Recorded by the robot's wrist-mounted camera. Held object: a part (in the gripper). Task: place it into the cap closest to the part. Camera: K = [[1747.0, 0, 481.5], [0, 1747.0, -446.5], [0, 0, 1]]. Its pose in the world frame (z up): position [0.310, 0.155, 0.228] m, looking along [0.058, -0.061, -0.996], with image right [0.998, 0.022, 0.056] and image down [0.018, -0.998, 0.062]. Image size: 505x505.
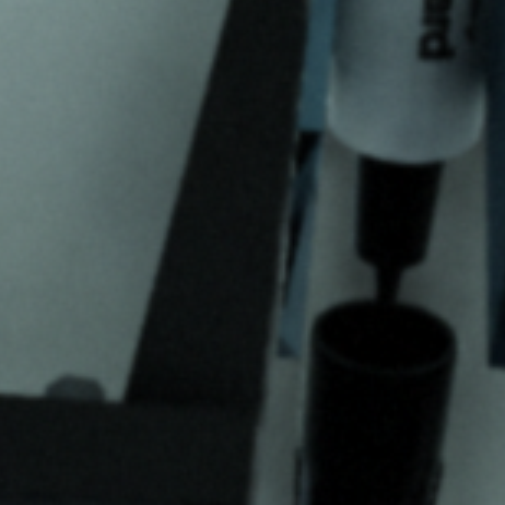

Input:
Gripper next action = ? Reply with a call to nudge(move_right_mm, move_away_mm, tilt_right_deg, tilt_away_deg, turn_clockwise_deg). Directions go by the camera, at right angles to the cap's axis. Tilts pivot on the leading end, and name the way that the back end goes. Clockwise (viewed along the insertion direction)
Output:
nudge(0.3, 0.0, 1, 7, 0)
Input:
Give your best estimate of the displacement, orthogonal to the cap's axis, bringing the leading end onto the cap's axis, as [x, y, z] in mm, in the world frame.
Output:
[0.3, 0.0, 0.0]
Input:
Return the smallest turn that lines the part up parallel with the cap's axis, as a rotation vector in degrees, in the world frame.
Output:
[-7, 1, -1]
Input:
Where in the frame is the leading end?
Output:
[385, 299]
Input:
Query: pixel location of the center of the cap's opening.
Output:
[384, 335]
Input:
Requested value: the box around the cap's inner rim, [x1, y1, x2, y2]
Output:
[320, 303, 448, 369]
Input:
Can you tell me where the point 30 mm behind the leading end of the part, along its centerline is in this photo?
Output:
[413, 31]
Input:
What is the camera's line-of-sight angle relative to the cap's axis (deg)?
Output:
62.6°
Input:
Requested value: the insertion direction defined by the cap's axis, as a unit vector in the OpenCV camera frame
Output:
[-0.12, 0.99, 0.06]
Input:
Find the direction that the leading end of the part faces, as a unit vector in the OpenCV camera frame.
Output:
[-0.10, 0.98, 0.18]
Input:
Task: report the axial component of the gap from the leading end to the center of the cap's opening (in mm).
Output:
4 mm
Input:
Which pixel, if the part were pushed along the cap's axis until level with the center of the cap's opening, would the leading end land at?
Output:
[381, 335]
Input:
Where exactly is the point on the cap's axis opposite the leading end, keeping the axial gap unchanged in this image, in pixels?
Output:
[388, 299]
